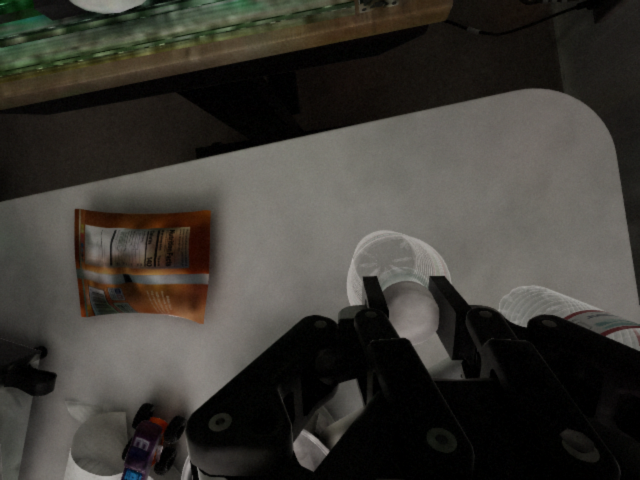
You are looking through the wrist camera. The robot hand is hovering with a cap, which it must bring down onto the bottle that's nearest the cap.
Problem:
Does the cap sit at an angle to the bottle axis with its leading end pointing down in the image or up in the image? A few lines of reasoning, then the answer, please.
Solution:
Leading end at (405, 307)
10 mm back along its center line: (409, 319)
If it were straight, that would be at (407, 313)
The difference has a component of 5.5 px down in the image
At about 2.24 px/mm, that's 5.5 / 2.24 = 2.5 mm
Its rear end leans asin(2.5 / 10) = 14° that way, so its leading end points up in the image
=> up
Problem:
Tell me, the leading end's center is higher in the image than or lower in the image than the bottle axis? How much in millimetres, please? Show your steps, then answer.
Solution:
Leading end at (405, 307), bottle at (404, 300)
Gap along the axis ≈ 12.7 mm
Pushed straight on, it lands at (401, 301)
Its miss has a component of 1.4 px down in the image
Scale that way ≈ 1.95 px/mm
Offset = 1.4 / 1.95 = 0.7 mm
=> 0.7 mm lower
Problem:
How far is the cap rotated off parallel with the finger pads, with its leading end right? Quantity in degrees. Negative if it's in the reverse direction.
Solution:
0
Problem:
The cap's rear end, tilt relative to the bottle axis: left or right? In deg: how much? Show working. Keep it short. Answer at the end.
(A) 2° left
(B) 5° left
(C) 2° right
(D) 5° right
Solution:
Leading end at (405, 307)
10 mm back along its center line: (409, 319)
If it were straight, that would be at (407, 313)
The difference has a component of 2.0 px right
At about 2.33 px/mm, that's 2.0 / 2.33 = 0.9 mm
Its rear end leans asin(0.9 / 10) = 5° that way, so its leading end points left
=> D
